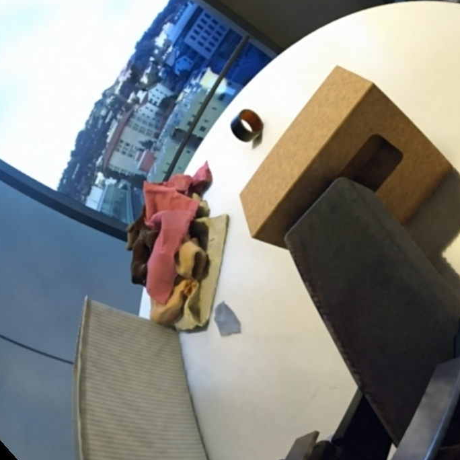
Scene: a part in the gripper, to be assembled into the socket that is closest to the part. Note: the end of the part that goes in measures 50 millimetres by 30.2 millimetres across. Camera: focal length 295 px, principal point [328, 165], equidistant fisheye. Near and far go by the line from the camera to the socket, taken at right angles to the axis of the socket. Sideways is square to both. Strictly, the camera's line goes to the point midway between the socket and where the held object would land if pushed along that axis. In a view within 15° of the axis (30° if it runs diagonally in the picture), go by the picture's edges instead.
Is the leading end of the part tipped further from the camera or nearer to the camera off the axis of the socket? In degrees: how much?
nearer, 7 degrees
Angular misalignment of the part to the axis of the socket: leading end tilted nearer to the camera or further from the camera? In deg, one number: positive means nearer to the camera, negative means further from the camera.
+7
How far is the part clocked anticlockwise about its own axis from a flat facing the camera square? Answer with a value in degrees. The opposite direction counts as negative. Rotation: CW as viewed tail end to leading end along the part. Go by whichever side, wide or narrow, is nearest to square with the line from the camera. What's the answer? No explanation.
+27
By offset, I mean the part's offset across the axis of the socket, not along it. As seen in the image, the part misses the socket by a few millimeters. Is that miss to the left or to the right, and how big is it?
To the left, 27.1 mm
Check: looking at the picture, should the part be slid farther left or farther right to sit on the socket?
Farther right
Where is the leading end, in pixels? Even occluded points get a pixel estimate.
[326, 212]
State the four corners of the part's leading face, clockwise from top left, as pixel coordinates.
[337, 173], [368, 188], [316, 244], [282, 235]
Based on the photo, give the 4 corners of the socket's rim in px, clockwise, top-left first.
[374, 129], [405, 155], [351, 220], [314, 203]
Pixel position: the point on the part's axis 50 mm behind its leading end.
[372, 287]
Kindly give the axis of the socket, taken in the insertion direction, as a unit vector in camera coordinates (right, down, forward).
[-0.39, -0.48, 0.78]
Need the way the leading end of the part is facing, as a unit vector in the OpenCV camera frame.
[-0.42, -0.58, 0.70]
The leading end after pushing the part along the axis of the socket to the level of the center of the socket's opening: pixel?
[322, 207]
